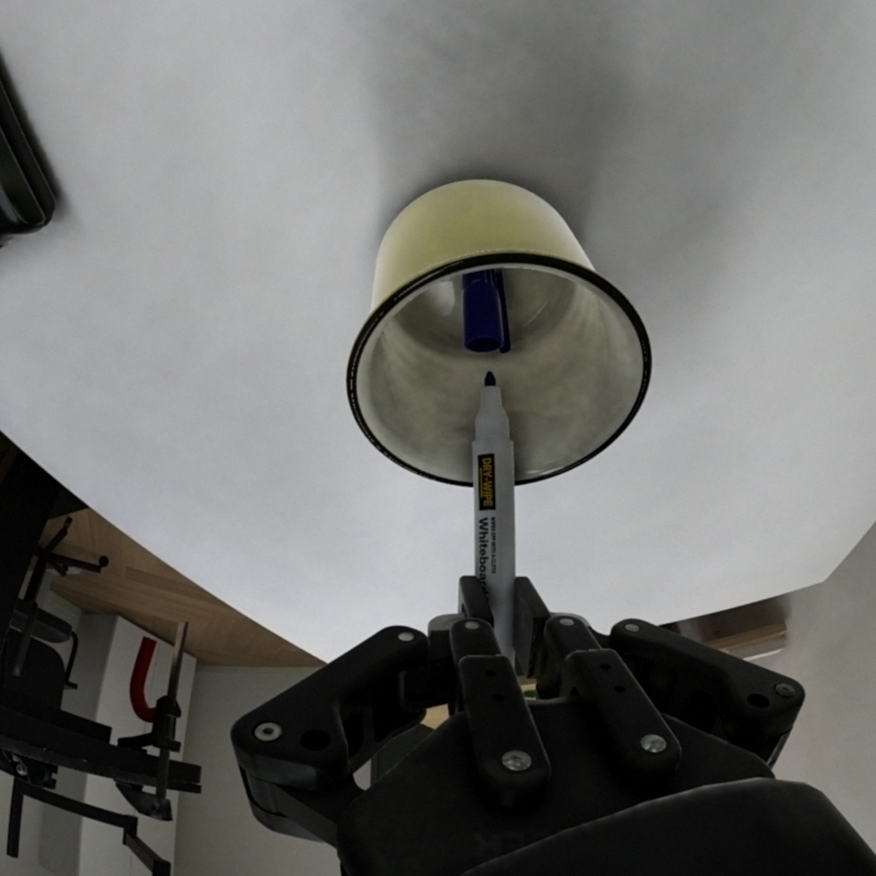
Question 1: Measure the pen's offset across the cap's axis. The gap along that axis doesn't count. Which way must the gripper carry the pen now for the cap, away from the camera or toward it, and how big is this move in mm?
Toward the camera, 2 mm.
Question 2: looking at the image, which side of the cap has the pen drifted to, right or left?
right
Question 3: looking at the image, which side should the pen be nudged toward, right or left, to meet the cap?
left
